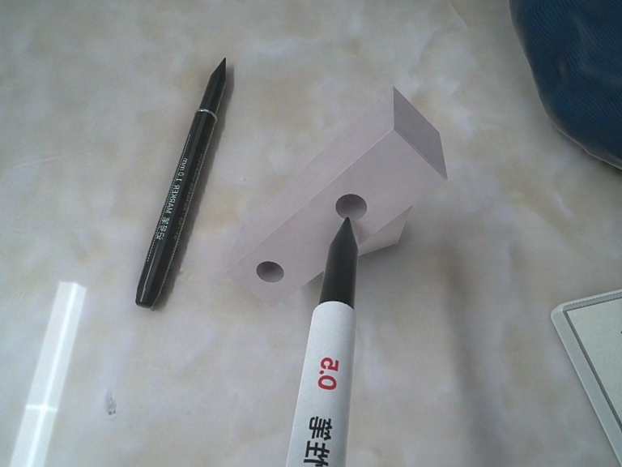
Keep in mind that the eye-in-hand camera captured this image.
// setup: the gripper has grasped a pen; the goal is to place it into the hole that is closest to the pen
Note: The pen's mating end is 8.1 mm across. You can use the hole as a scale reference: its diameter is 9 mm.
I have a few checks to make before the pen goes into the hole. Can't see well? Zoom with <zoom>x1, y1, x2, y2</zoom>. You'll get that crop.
<zoom>270, 160, 410, 300</zoom>
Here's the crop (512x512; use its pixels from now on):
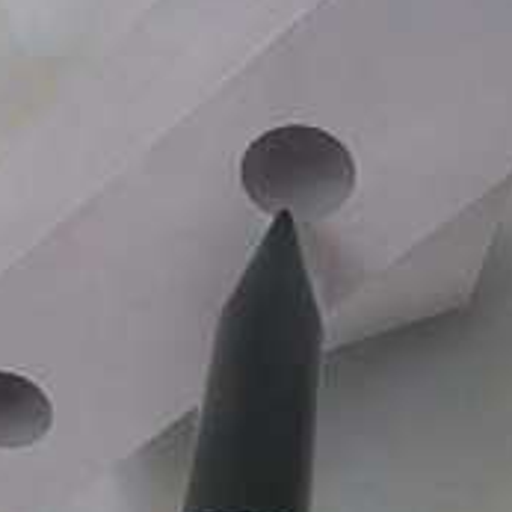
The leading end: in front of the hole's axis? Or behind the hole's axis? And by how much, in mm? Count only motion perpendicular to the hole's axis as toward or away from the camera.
behind, 2.9 mm
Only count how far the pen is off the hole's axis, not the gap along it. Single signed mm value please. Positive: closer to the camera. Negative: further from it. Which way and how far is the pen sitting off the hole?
-2.9
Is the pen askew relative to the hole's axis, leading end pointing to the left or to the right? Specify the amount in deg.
right, 1°
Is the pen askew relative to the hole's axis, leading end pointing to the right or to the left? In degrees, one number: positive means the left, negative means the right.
-1
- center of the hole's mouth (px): (297, 174)
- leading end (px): (285, 208)
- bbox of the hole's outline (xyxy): [240, 125, 356, 221]
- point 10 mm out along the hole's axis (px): (290, 250)
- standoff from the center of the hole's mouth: 0.7 mm
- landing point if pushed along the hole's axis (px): (285, 203)
